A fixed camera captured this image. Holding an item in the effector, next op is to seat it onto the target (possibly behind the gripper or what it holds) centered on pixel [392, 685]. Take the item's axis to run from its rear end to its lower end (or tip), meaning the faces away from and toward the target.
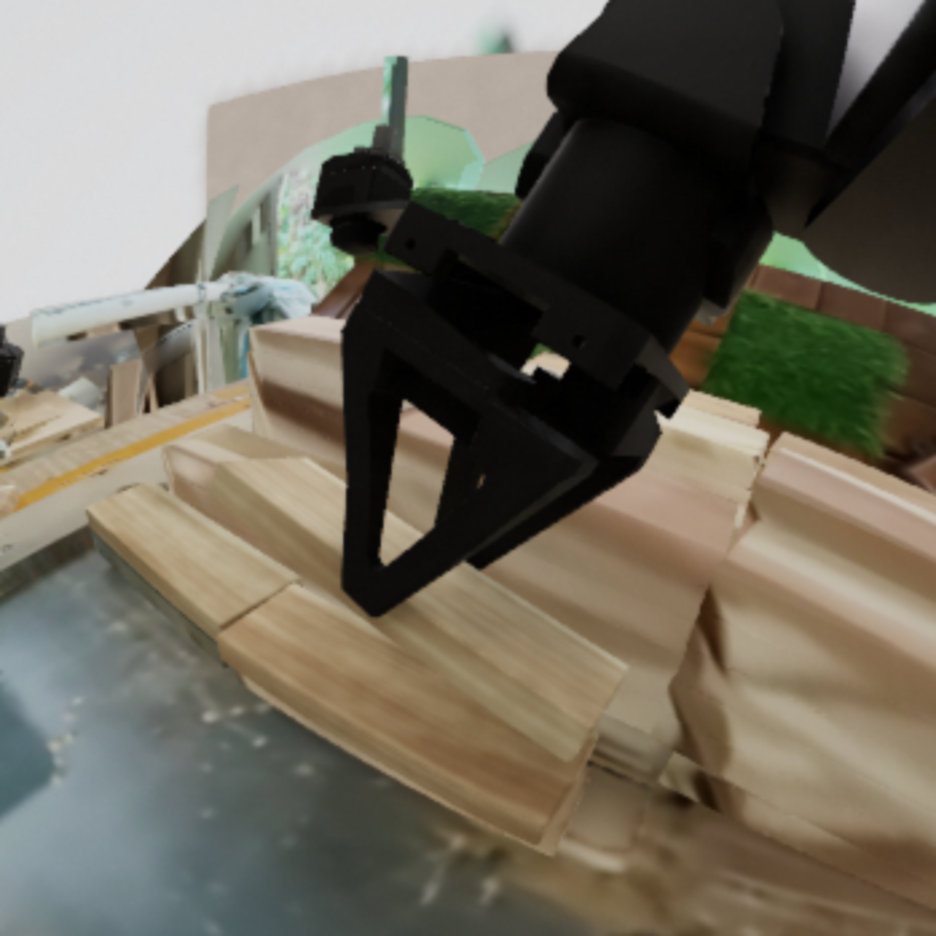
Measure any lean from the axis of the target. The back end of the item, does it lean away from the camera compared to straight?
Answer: Yes

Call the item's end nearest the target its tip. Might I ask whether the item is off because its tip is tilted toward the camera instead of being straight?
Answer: Yes

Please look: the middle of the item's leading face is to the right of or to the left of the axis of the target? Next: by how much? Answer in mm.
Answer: 2.3 mm right

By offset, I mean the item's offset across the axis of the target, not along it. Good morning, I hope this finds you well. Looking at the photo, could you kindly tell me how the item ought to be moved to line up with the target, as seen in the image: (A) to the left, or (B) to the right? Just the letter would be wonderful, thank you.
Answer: A

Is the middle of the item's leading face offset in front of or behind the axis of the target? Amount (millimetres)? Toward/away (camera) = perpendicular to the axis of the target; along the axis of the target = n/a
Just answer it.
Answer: 0.3 mm behind

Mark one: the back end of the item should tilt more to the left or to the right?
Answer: left

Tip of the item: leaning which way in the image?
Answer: Left

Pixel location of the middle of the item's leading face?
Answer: (399, 598)

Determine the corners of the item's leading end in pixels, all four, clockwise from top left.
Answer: (206, 495), (296, 486), (610, 698), (568, 766)

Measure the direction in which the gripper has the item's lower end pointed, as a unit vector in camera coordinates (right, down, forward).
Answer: [-0.40, 0.87, 0.30]

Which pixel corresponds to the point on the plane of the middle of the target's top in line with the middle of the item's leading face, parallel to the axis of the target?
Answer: (398, 684)

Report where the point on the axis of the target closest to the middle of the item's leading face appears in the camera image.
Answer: (392, 598)
